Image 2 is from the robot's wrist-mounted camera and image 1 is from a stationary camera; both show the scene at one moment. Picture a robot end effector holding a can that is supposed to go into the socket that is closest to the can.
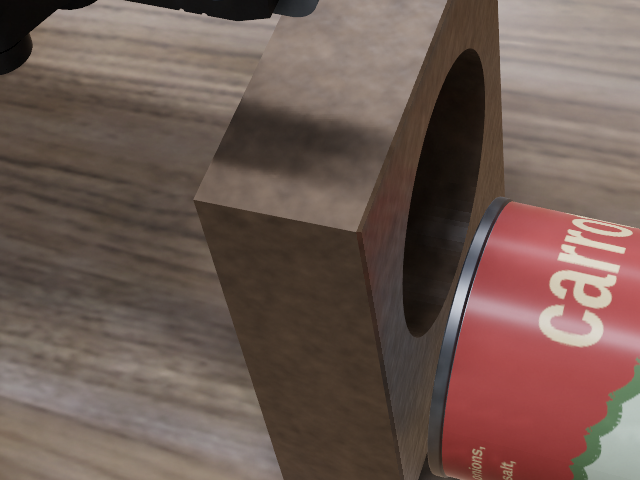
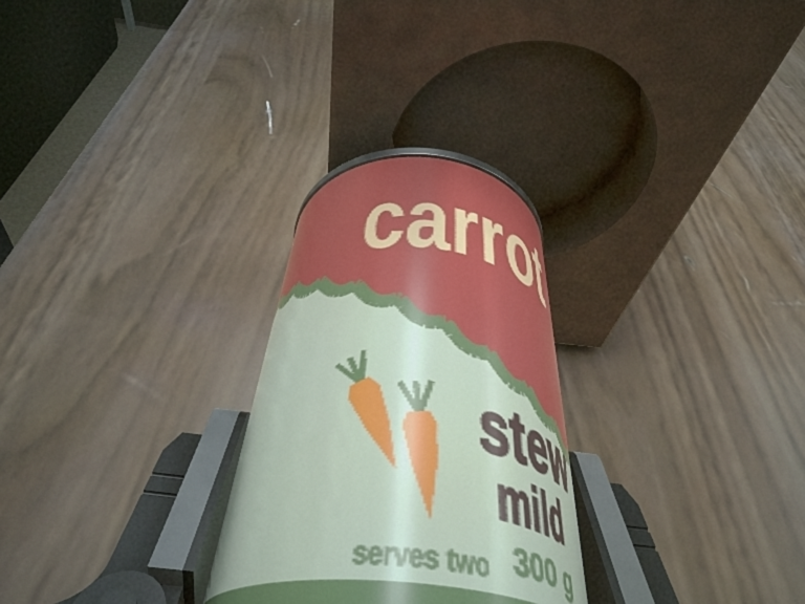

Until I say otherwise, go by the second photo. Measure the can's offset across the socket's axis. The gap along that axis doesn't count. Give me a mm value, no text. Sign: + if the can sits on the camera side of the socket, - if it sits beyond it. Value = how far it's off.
-16
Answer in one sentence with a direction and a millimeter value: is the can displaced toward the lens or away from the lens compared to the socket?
It is displaced 16 mm away from the lens.
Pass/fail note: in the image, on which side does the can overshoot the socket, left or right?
Left
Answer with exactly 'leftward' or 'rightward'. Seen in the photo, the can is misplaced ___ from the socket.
leftward
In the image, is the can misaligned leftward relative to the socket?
Yes
